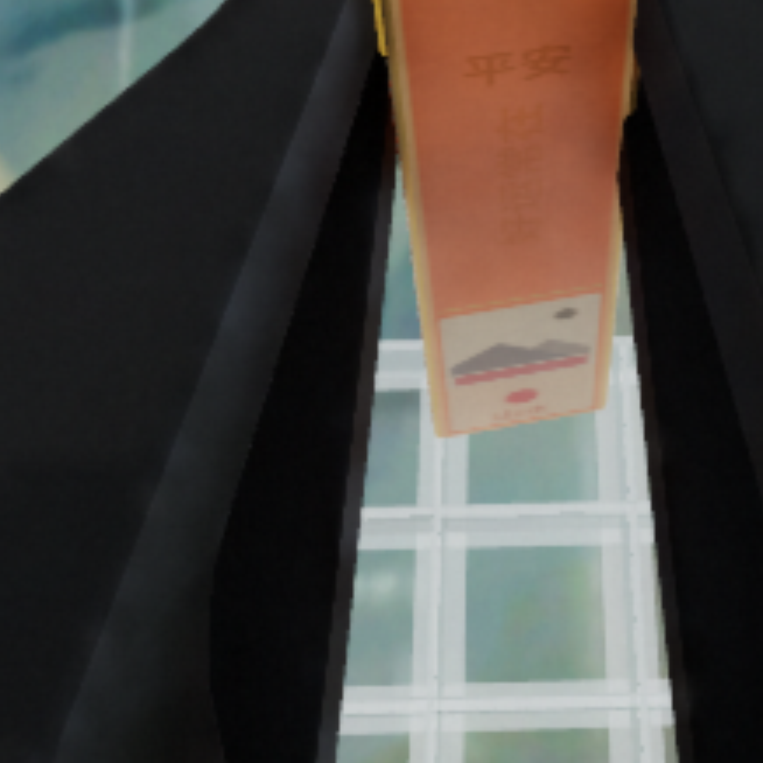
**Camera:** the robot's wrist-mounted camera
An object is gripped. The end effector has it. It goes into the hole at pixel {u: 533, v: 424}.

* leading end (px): [514, 362]
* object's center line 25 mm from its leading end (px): [512, 256]
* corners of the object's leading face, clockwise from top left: [424, 316], [588, 288], [608, 411], [434, 442]
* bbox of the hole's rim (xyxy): [443, 345, 627, 508]
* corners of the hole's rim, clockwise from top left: [444, 352], [617, 345], [627, 500], [443, 508]
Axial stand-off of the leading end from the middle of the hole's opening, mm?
Unclear when looking along the axis: roughly 0 to 12 mm. A side view would settle it.
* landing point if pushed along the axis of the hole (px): [514, 369]
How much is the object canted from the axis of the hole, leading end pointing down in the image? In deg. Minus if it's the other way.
+9
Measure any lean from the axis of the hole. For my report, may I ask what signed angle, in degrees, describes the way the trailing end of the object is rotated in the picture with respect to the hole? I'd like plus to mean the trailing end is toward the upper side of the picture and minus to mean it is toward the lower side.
+9°
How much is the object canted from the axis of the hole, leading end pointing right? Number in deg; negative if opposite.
+1
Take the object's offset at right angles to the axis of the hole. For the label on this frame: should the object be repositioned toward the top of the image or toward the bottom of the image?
Bottom
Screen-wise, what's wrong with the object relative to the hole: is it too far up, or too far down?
It's too far up on the screen.
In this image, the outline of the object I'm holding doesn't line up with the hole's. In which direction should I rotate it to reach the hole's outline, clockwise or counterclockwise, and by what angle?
Clockwise, 7°.
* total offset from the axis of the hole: 5.0 mm
